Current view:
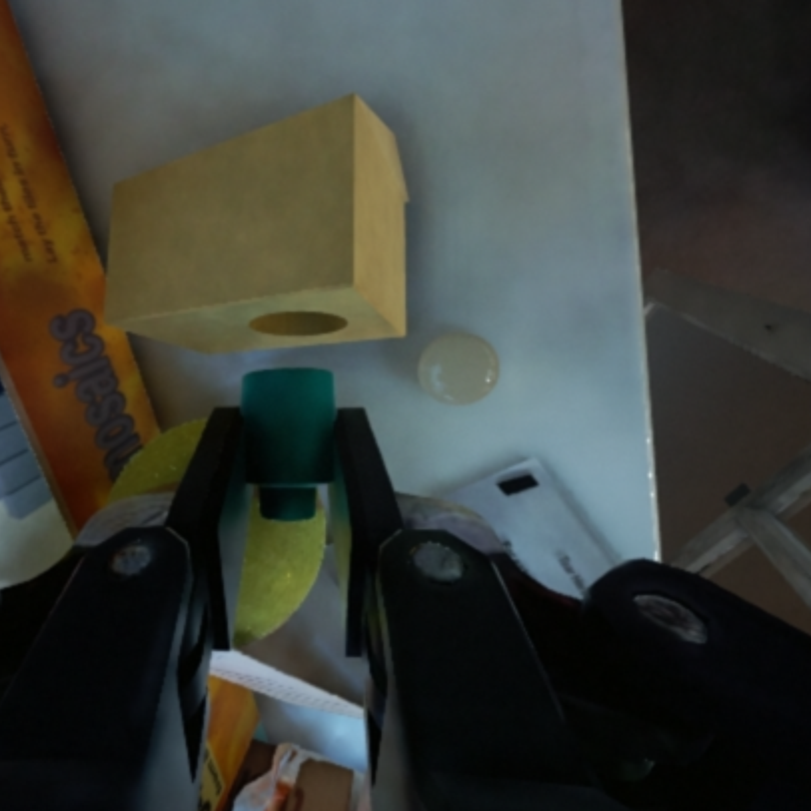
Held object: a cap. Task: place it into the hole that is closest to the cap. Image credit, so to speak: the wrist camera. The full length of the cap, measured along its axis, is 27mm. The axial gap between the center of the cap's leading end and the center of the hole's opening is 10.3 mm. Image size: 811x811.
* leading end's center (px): (287, 373)
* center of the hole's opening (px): (297, 324)
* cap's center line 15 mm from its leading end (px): (287, 451)
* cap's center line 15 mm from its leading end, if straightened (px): (285, 451)
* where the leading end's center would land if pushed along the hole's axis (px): (288, 322)
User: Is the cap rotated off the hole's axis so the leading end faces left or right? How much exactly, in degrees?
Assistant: 1 deg left
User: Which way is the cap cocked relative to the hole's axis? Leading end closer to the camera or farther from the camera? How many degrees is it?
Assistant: 0 deg
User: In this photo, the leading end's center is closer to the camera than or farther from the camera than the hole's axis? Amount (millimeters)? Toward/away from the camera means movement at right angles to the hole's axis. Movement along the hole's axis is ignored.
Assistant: 2 mm closer
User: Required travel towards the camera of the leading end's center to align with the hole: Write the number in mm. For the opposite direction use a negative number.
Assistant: -2
